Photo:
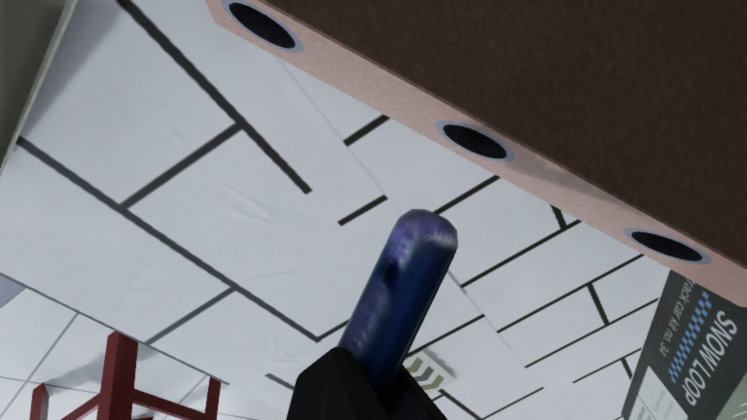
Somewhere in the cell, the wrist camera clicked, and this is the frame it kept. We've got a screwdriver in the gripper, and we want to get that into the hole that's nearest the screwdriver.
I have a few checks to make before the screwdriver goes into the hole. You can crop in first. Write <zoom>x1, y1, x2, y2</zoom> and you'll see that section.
<zoom>300, 0, 700, 400</zoom>
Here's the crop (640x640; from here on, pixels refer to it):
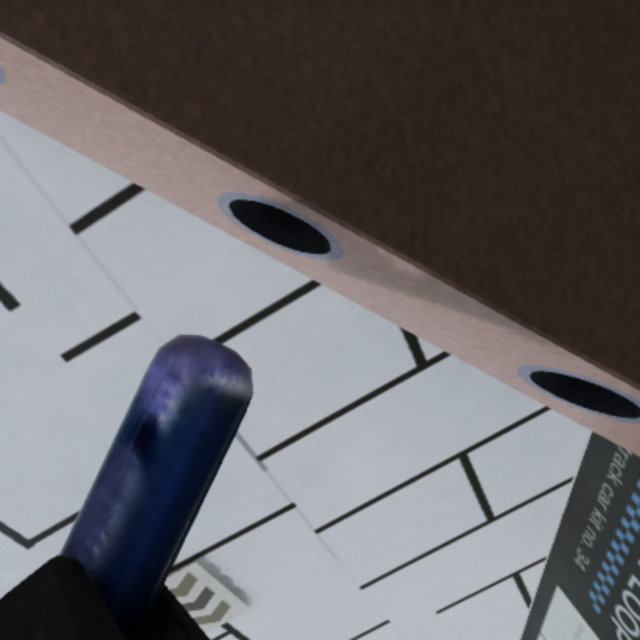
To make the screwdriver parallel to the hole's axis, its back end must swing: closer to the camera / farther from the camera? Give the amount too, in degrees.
Closer, 4 degrees
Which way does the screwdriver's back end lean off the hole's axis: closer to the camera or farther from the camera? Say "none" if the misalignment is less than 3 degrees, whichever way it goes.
Farther
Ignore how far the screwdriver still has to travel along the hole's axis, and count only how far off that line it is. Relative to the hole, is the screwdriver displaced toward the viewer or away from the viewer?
Toward the viewer
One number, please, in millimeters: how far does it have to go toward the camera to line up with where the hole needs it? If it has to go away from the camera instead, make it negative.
-5.8 mm
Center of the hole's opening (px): (279,227)
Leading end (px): (218,343)
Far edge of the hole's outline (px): (272,241)
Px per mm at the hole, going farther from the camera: 2.0
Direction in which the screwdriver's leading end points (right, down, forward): [0.43, -0.90, 0.02]
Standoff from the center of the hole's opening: 20.0 mm
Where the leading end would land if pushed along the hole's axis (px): (281,215)
